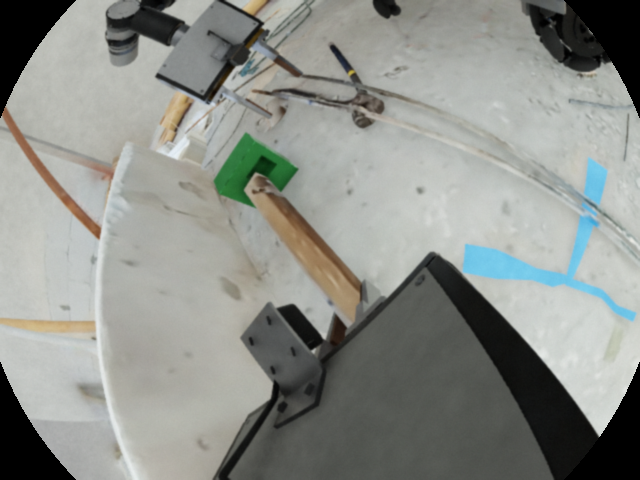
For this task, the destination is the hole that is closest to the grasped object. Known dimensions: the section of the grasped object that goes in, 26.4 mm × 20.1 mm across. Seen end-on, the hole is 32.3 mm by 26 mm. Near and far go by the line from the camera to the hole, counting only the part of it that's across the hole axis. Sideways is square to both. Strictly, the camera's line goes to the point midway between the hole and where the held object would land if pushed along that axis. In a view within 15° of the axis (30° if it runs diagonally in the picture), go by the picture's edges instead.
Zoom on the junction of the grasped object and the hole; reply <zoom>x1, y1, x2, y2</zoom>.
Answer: <zoom>210, 120, 320, 230</zoom>
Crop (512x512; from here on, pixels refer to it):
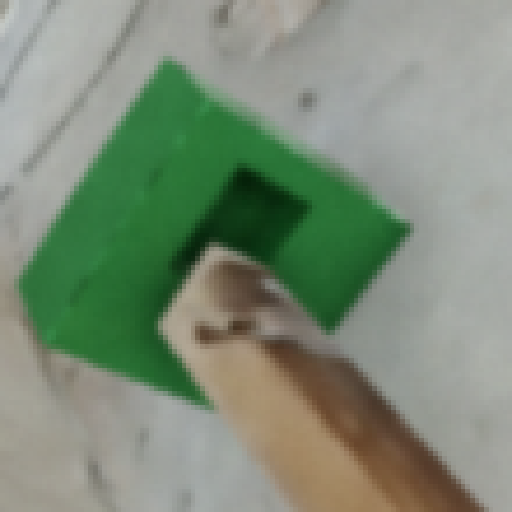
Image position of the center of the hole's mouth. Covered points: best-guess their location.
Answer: [240, 235]
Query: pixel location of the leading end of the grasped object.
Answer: [212, 295]
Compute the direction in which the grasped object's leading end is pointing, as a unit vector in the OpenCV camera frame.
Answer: [-0.56, -0.67, 0.49]
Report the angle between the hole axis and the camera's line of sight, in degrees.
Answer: 36 deg
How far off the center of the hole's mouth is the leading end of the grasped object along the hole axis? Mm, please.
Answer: 3.2 mm
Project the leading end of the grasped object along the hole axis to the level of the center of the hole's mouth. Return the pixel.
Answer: [207, 289]
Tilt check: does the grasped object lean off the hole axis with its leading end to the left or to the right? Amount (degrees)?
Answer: 0 deg
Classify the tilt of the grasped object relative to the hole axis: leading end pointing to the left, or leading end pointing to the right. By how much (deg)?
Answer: 0 deg
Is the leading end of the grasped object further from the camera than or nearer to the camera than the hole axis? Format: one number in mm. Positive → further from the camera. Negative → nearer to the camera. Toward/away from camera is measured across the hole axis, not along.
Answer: 7.3
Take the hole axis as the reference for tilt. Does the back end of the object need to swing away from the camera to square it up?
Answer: No
